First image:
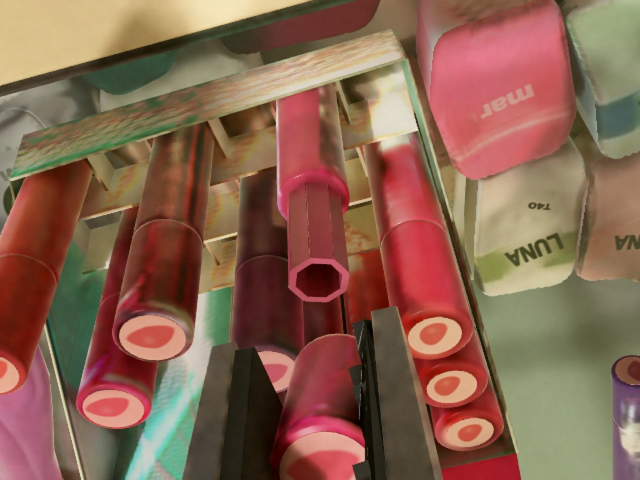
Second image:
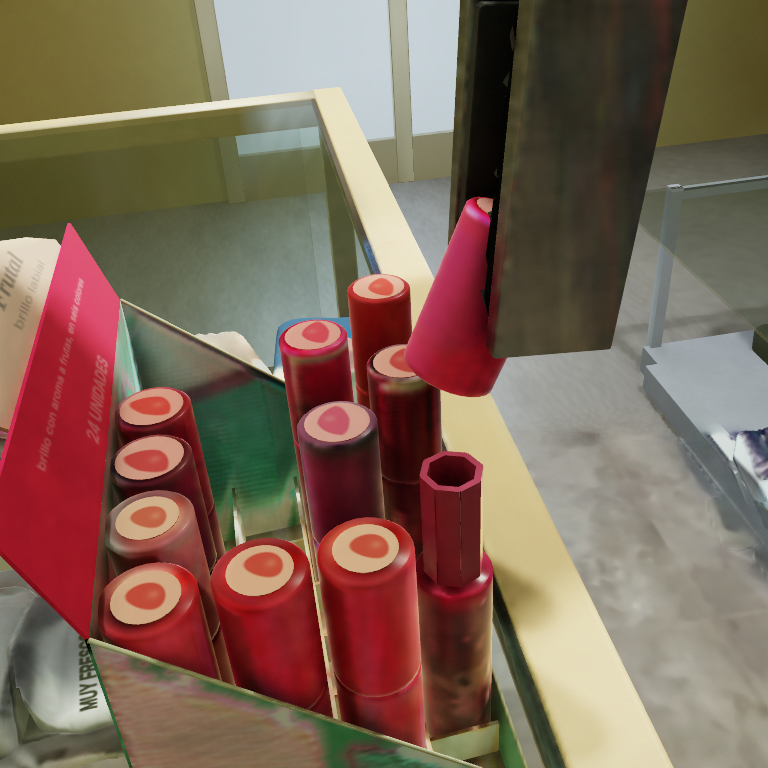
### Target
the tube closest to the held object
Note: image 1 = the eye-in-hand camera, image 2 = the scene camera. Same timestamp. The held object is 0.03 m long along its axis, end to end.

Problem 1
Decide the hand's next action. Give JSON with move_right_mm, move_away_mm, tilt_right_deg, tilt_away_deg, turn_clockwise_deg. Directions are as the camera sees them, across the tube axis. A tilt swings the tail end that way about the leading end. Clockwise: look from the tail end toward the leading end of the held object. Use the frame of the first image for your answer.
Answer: {"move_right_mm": -2.6, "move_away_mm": -0.4, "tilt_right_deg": 6, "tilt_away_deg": 23, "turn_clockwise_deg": 0}
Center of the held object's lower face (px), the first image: [339, 376]
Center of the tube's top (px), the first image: [318, 280]
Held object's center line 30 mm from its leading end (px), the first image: [327, 473]
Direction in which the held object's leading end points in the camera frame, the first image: [0.08, -0.29, 0.95]
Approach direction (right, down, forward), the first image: [-0.05, -0.64, 0.77]
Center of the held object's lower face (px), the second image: [447, 371]
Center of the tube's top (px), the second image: [451, 470]
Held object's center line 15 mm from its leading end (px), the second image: [480, 298]
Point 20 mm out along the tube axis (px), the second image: [449, 386]
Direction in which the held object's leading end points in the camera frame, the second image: [-0.34, 0.83, 0.45]
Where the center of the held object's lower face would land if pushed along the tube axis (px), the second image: [449, 479]
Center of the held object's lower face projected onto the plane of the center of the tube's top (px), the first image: [331, 281]
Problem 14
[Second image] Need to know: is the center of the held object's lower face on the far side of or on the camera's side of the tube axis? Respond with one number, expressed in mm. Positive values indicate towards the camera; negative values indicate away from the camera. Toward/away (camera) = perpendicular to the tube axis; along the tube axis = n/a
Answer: 2.6
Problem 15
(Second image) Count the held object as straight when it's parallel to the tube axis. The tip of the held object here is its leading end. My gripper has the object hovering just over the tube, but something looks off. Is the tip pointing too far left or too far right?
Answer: Too far left.
